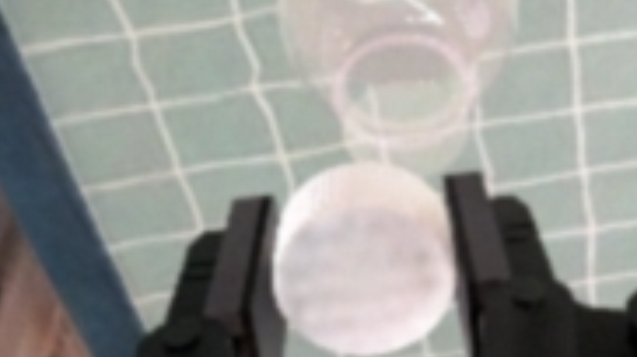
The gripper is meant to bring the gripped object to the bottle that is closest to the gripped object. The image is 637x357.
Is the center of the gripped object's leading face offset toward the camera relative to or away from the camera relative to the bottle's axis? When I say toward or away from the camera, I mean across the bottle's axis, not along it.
Toward
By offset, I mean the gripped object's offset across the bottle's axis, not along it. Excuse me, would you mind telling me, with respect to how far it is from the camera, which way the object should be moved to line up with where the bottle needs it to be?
Farther from the camera
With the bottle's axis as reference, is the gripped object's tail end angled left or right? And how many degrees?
Right, 1 deg
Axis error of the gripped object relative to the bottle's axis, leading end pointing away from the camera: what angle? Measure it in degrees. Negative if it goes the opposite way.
13
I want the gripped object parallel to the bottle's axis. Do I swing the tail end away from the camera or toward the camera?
Away
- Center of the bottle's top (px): (405, 131)
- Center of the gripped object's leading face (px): (365, 239)
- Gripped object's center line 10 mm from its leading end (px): (365, 270)
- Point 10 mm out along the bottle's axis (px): (407, 162)
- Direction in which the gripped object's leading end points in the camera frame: [-0.10, -0.36, 0.93]
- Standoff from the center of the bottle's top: 34.7 mm
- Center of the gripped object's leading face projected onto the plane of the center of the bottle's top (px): (365, 121)
